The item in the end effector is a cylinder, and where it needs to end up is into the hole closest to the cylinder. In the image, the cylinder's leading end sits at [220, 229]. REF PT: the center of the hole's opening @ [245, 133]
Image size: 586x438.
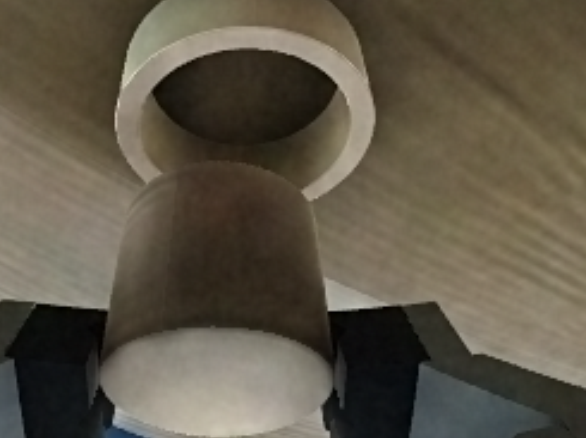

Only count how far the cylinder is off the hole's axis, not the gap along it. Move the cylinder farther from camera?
No
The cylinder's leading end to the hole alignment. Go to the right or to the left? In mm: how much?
4.0 mm right
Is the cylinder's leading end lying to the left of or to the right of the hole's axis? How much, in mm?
4.0 mm left
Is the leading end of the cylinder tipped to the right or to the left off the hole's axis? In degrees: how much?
0°
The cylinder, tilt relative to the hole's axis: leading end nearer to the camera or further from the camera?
further
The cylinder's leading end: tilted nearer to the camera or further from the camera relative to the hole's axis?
further
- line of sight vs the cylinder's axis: 46°
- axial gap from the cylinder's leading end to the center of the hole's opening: 10.4 mm
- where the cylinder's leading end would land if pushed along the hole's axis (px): [220, 180]
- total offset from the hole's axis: 11.4 mm
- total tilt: 6°
